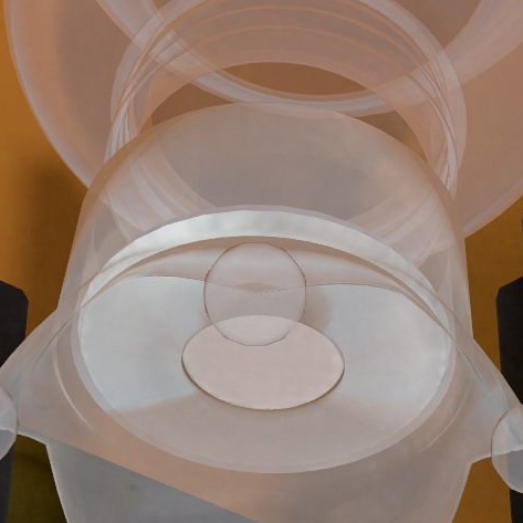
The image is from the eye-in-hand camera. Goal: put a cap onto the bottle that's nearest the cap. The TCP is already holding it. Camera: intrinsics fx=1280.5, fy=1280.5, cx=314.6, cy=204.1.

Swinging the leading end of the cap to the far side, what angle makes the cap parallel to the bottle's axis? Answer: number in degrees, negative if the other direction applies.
5

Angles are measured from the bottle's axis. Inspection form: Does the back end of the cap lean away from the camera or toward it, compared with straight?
The back end leans 5° away from the camera.

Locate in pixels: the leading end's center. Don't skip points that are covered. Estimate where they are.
(271, 253)

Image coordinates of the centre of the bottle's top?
(276, 197)

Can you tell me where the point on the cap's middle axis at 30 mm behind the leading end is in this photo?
(252, 506)

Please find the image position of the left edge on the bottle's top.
(102, 173)

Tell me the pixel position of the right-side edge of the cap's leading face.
(461, 272)

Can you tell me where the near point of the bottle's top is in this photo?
(296, 47)

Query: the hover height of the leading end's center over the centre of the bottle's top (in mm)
9.1 mm

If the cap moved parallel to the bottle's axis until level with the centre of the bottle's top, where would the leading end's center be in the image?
(278, 198)

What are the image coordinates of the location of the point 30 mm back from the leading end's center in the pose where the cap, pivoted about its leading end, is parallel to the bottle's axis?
(239, 486)
